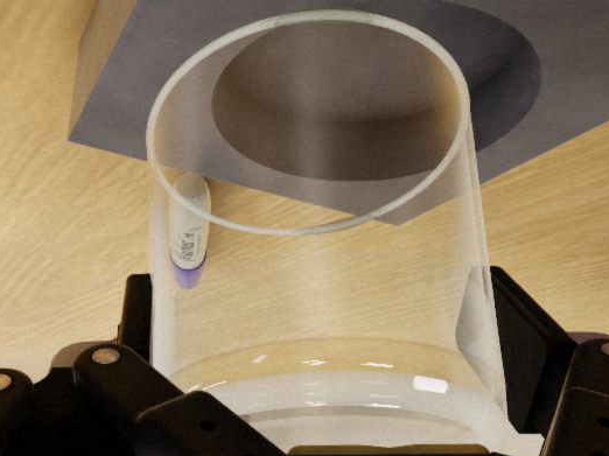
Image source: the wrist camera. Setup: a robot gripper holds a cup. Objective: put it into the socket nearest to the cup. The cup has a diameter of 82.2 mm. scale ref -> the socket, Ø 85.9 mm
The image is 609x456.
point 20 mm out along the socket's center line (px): [366, 175]
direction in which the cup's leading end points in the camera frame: [0.04, -0.90, 0.43]
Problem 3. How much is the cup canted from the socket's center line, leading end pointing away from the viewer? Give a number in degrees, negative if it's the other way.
+11.3
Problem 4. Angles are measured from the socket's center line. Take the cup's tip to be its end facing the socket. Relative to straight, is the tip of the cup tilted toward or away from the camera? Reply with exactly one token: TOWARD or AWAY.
AWAY
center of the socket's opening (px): [367, 110]
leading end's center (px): [302, 139]
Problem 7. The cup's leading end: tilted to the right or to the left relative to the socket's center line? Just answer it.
left
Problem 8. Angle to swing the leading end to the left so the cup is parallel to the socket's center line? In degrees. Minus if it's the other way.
-5.1
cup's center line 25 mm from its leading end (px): [307, 217]
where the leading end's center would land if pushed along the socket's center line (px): [304, 92]
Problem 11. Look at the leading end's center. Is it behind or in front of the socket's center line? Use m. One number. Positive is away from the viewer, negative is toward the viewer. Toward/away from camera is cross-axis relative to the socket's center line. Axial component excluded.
-0.0101
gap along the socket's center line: 0.0141 m
